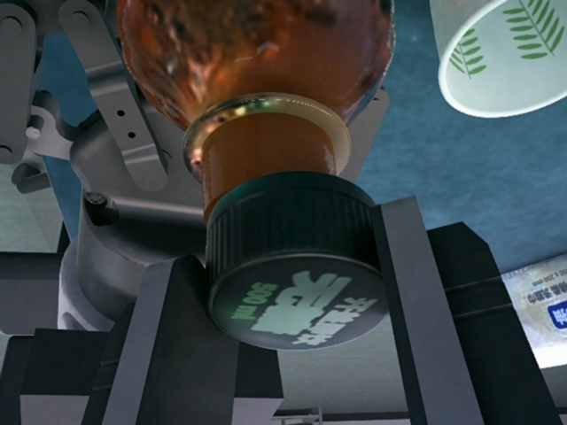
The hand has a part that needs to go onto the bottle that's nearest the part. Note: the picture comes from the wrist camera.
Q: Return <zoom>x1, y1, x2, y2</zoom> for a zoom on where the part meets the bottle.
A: <zoom>100, 70, 450, 420</zoom>
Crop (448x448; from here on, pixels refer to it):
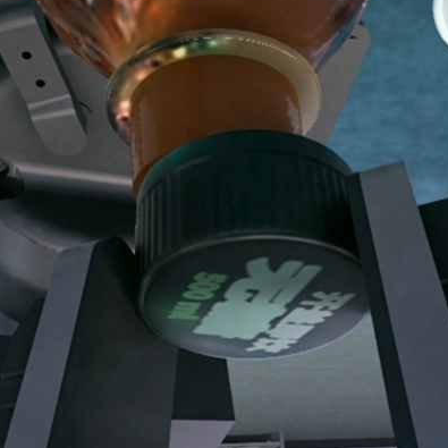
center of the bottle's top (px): x=221, y=191
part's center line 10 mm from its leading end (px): x=252, y=267
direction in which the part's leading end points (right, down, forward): [-0.03, -0.75, 0.66]
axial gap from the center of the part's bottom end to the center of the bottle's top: 3.0 mm
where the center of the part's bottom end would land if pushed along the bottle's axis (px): x=247, y=188
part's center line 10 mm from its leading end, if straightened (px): x=253, y=273
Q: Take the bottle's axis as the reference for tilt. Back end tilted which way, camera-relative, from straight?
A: Toward the camera.
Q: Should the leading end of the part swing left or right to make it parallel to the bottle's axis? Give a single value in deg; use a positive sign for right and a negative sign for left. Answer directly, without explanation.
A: -1.0
